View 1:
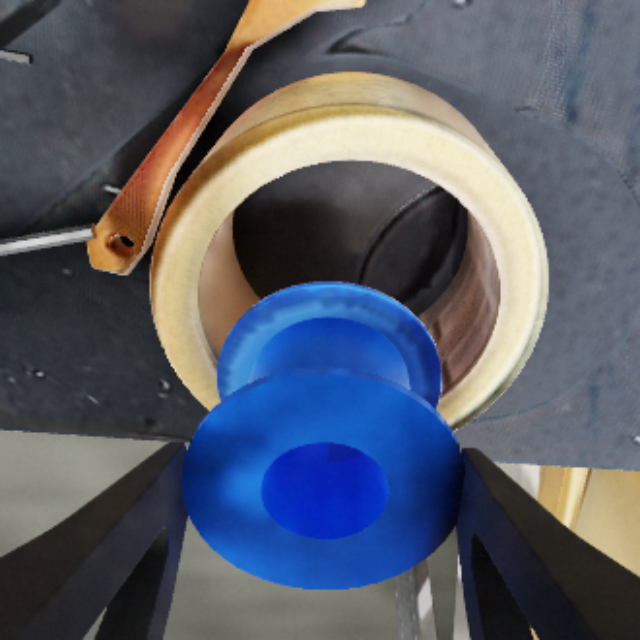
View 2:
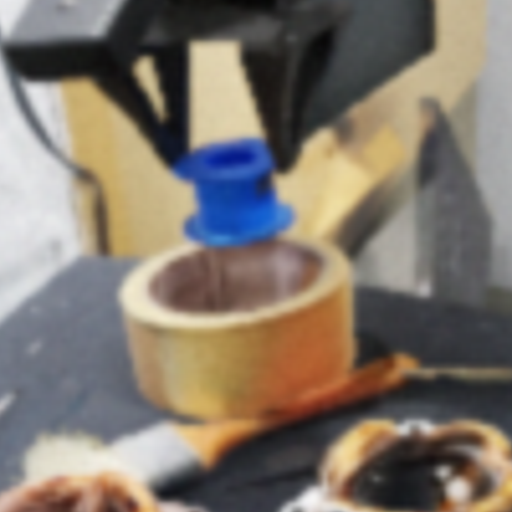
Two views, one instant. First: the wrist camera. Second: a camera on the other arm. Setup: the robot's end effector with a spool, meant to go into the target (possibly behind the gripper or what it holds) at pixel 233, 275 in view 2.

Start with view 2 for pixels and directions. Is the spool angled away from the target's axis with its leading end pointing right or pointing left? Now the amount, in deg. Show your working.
Leading end at (239, 223)
30 mm back along its center line: (231, 166)
If it were straight, that would be at (232, 166)
The difference has a component of 1.1 px left
At about 2.36 px/mm, that's 1.1 / 2.36 = 0.5 mm
Its tail end leans asin(0.5 / 30) = 1° that way, so its leading end points right
So: 1° right
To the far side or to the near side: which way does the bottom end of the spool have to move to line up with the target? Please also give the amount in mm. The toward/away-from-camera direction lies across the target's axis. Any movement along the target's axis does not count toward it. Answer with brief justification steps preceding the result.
View 2: leading end at (239, 223), target at (233, 275)
View 1: leading end at (330, 380), target at (350, 309)
Let g be the gap along the axis, d the offset away from view 2's camera, and s the offset to the right in view 2
s ≈ 5.4 mm
In view 2 it looks 24.9 mm out along the axis: 0.89 g + 0.45 d = 24.9
In view 1 it looks 16.2 mm out along the axis: 0.49 g + 0.78 d + 0.4 s = 16.2
Solving: g = 27.7 mm, d = 0.6 mm
So: 0.6 mm to the near side
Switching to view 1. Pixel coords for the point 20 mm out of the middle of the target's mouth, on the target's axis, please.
(349, 350)
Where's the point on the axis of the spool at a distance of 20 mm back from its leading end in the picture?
(328, 439)
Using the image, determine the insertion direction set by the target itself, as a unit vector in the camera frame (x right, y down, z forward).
[0.00, -0.45, 0.89]
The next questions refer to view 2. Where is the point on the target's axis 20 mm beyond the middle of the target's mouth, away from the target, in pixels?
(229, 239)
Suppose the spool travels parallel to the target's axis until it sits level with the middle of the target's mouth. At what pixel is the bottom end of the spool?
(245, 273)
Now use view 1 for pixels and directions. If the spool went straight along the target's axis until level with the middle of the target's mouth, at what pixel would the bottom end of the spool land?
(333, 320)
